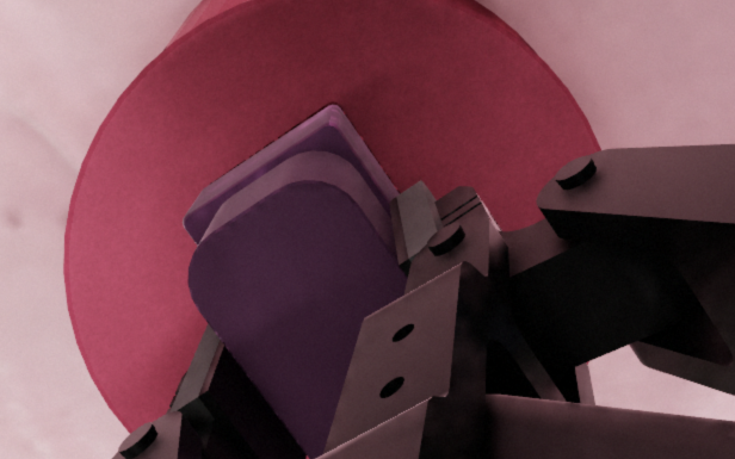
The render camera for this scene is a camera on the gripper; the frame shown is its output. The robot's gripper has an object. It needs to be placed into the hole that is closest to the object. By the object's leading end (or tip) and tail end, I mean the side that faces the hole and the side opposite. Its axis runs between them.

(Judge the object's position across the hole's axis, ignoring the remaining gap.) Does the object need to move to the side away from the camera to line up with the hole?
Yes
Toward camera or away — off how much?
6.0 mm toward the camera.
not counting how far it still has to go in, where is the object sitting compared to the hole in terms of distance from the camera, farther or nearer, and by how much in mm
nearer, 6.0 mm
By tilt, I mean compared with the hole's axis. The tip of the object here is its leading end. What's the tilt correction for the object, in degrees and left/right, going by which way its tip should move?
5° left
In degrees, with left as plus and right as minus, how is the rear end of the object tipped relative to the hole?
+5°
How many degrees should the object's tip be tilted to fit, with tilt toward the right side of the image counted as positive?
-5°
